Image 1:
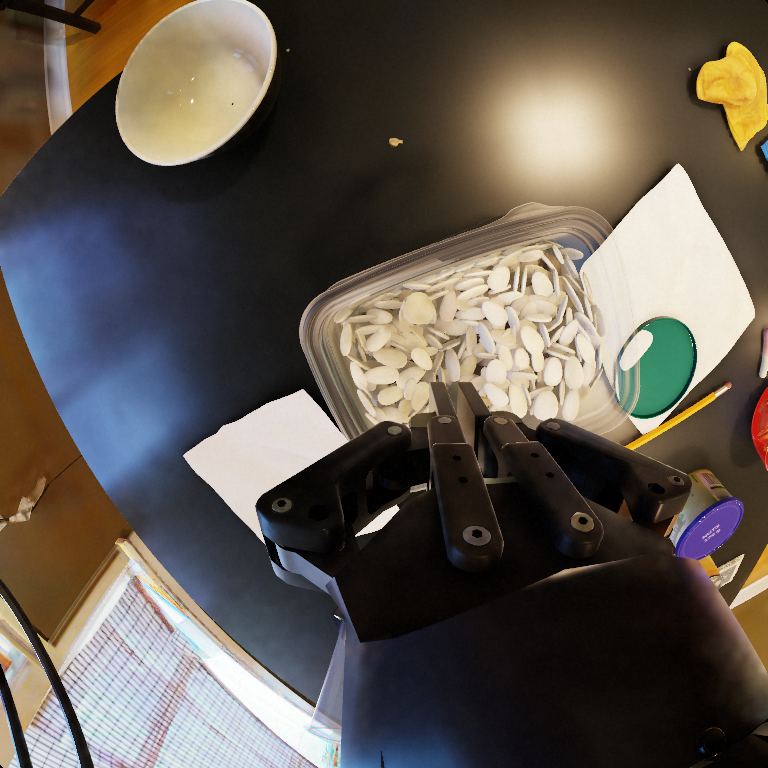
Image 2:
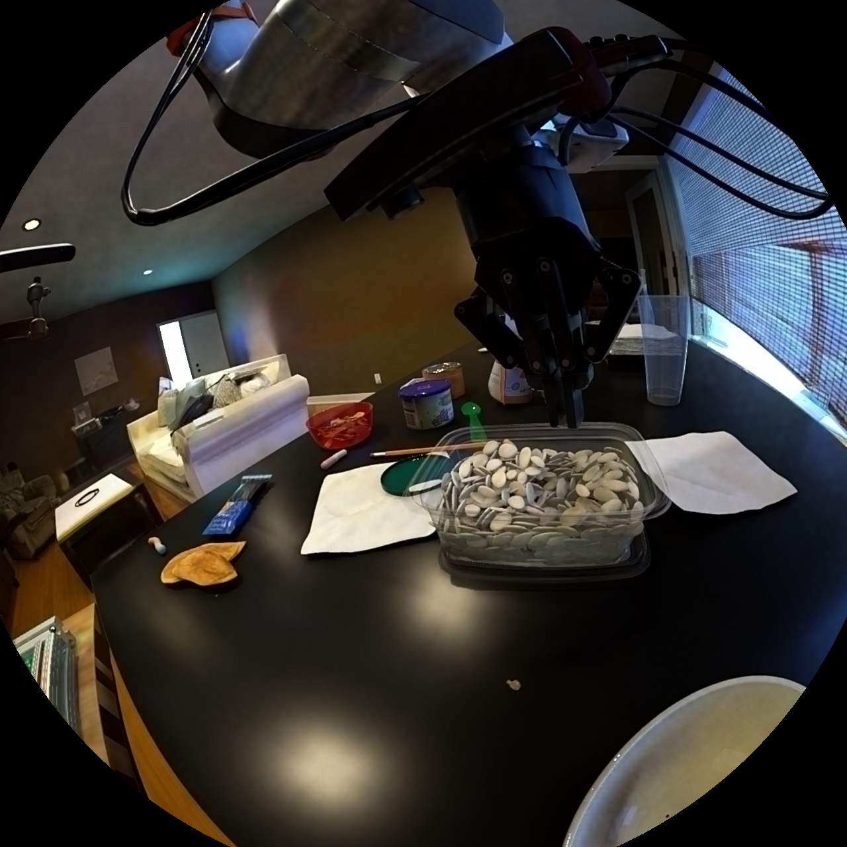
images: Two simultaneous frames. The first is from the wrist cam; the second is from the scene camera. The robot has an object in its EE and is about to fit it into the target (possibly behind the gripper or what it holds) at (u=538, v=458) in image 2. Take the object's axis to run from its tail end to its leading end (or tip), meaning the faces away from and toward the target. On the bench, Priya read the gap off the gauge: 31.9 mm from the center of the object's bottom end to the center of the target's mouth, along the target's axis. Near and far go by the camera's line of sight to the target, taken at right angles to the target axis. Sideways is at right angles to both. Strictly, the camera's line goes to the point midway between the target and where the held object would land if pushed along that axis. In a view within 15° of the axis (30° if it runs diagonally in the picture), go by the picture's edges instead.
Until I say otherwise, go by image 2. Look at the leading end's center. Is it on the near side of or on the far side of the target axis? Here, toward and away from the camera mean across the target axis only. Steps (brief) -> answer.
Image 2: leading end at [565, 421], target at [538, 458]
Image 1: leading end at [453, 400], target at [486, 370]
Let g be the gap along the axis, d the offset away from image 2's camera, and s the offset to the right in image 2
s ≈ 20.1 mm
In image 2 it looks 25.0 mm out along the axis: 0.88 g + 0.48 d - 0.02 s = 25.0
In image 1 it looks 7.4 mm out along the axis: 0.42 g + 0.91 d - 0.07 s = 7.4
Solving: g = 31.5 mm, d = -4.9 mm
Final answer: Near side

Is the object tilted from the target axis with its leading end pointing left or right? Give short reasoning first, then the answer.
Leading end at [565, 421]
10 mm back along its center line: [562, 408]
If it were straight, that would be at [564, 408]
The difference has a component of 2.8 px left
At about 1.42 px/mm, that's 2.8 / 1.42 = 2.0 mm
Its tail end leans asin(2.0 / 10) = 12° that way, so its leading end points right
Final answer: Right
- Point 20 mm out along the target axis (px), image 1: [492, 385]
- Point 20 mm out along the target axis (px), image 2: [538, 434]
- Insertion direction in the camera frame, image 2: [0.18, 0.92, 0.34]
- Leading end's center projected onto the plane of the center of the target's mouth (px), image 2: [565, 461]
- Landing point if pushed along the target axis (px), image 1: [448, 373]
